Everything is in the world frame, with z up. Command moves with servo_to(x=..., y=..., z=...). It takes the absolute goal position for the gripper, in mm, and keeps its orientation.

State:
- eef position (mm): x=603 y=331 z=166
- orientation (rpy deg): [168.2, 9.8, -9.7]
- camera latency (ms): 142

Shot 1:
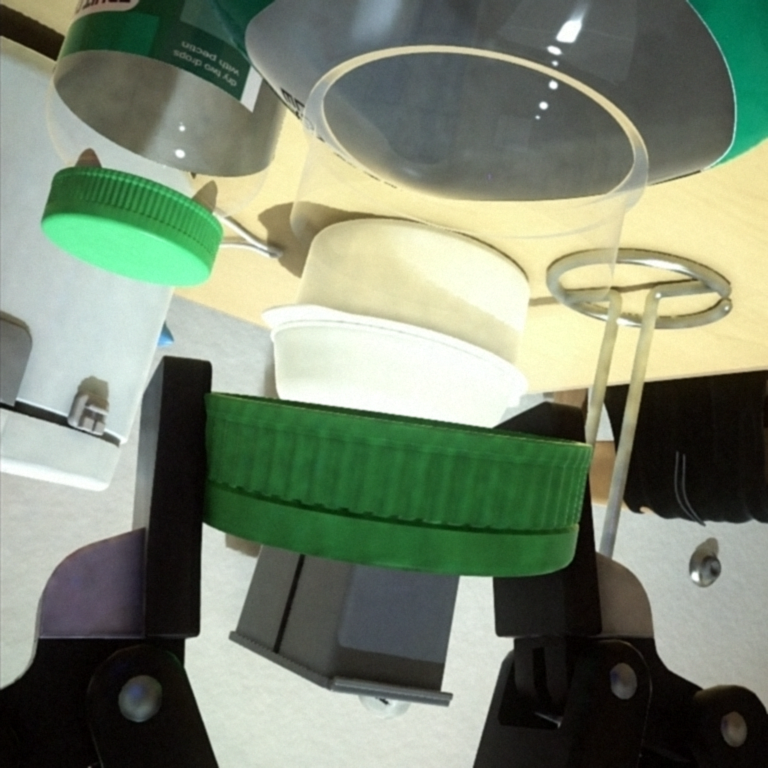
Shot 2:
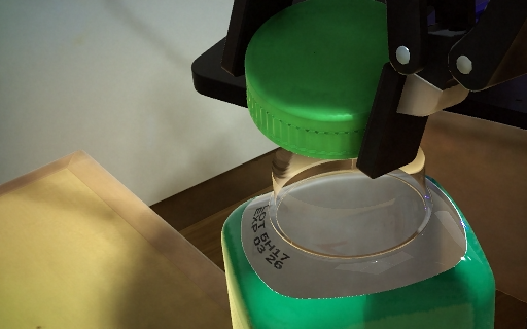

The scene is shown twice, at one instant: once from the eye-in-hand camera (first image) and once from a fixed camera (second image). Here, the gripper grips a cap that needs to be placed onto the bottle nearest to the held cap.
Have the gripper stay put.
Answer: servo_to(x=603, y=331, z=166)
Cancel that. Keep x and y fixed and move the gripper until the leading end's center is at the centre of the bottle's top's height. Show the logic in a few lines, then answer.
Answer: Now at x=603 y=331 z=166
Move by x=0 y=0 z=-43
x: 603 + 0 = 603
y: 331 + 0 = 331
z: 166 - 43 = 123
Answer: servo_to(x=603, y=331, z=123)
